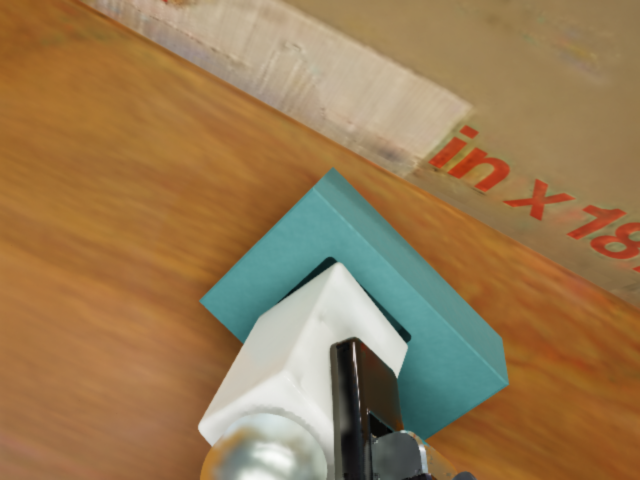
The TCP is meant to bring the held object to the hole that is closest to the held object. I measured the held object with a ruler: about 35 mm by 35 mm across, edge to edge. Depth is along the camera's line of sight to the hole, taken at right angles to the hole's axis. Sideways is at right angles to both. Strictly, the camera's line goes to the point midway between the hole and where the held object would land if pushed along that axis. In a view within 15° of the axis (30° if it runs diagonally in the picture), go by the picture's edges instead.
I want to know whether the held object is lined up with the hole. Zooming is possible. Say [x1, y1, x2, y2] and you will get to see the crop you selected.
[230, 160, 550, 480]
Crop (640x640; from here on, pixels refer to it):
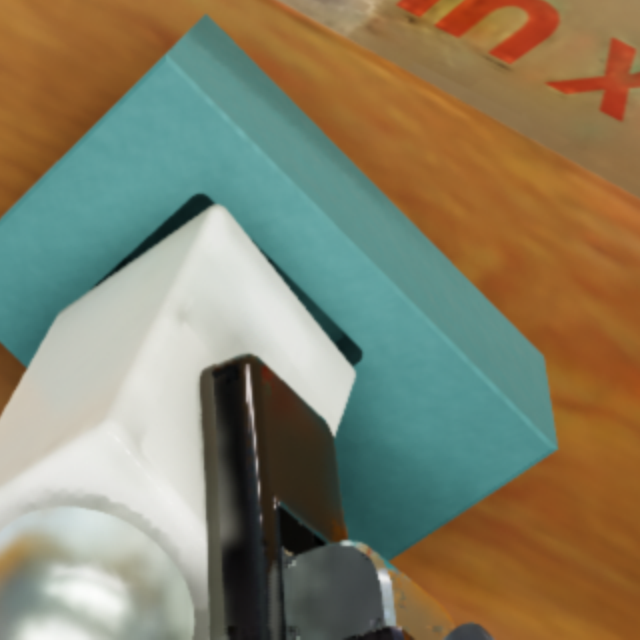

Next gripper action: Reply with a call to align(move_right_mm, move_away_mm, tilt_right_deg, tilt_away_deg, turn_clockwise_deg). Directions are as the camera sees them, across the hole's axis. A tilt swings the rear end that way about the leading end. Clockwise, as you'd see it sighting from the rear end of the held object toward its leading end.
align(-0.2, 0.1, 1, 1, -7)

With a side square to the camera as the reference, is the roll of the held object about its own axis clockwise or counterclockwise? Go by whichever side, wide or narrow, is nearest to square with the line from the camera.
Clockwise

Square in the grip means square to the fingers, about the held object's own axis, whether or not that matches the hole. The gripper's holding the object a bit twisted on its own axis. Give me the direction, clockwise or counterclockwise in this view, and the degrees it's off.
Counterclockwise, 8°

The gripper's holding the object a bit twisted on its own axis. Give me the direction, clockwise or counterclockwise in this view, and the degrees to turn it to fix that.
Clockwise, 8°

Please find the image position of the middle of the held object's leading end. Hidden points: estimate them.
(204, 342)

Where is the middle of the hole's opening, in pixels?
(203, 340)

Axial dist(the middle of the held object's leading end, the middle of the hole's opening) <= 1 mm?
Yes

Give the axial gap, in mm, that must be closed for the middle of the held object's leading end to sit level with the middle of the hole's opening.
1 mm

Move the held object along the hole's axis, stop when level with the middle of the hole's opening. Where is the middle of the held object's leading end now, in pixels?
(205, 340)
